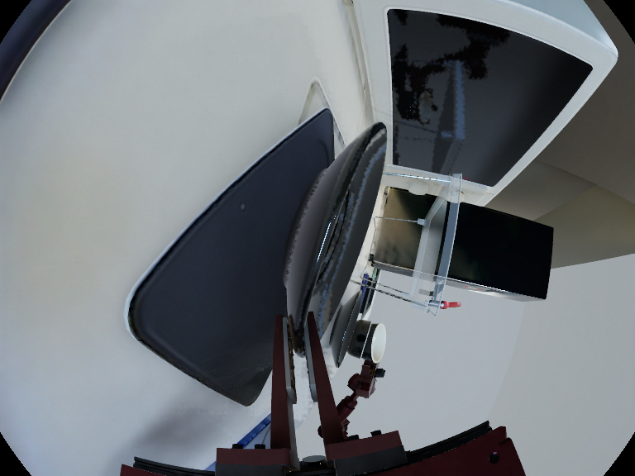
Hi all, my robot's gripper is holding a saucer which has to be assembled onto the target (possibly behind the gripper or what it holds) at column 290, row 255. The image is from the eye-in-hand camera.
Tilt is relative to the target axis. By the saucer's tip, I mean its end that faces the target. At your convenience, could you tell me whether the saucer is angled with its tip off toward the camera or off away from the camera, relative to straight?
Toward
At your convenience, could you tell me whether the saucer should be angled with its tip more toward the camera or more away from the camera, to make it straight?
Away
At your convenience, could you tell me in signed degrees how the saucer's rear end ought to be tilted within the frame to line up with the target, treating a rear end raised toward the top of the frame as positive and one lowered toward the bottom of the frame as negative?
+6.1°
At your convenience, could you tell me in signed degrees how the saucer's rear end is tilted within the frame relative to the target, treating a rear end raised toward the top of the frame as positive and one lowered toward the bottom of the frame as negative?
-6.1°
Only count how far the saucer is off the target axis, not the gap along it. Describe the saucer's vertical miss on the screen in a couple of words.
Too far up
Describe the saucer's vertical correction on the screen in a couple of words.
Move it down
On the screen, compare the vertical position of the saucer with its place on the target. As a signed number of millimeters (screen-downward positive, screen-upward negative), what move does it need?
+19.6 mm
